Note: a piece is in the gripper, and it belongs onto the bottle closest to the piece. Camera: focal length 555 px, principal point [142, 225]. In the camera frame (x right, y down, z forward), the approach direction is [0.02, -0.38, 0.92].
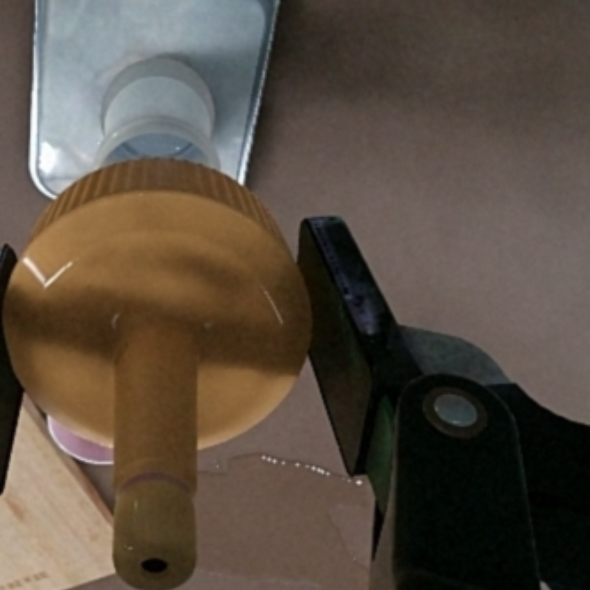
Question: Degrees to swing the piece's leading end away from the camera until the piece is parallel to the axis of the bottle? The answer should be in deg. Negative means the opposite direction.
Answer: 0

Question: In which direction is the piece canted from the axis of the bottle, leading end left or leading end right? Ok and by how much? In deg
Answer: 0°

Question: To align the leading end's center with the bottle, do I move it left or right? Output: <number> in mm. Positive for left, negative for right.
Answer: -0.4

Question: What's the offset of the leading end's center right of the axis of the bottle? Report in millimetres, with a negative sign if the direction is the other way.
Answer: -0.4

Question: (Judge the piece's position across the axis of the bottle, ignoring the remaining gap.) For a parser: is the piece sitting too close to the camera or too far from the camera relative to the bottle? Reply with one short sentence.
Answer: It is too close to the camera.

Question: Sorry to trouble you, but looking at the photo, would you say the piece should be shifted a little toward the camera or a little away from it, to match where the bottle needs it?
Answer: away

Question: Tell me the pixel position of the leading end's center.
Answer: [156, 286]

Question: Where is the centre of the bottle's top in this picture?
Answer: [157, 183]

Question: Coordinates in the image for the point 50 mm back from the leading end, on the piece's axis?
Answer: [154, 494]

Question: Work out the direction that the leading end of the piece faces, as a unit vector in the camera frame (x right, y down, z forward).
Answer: [0.03, -0.38, 0.92]

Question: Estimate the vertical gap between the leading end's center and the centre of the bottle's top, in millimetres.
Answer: 112.9 mm

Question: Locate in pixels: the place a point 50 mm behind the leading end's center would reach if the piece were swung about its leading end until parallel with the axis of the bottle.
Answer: [156, 492]

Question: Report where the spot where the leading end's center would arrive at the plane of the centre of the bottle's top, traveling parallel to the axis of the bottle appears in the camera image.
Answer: [155, 146]

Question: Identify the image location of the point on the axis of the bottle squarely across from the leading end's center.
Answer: [158, 349]

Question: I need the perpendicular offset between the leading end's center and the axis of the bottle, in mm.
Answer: 15.1 mm
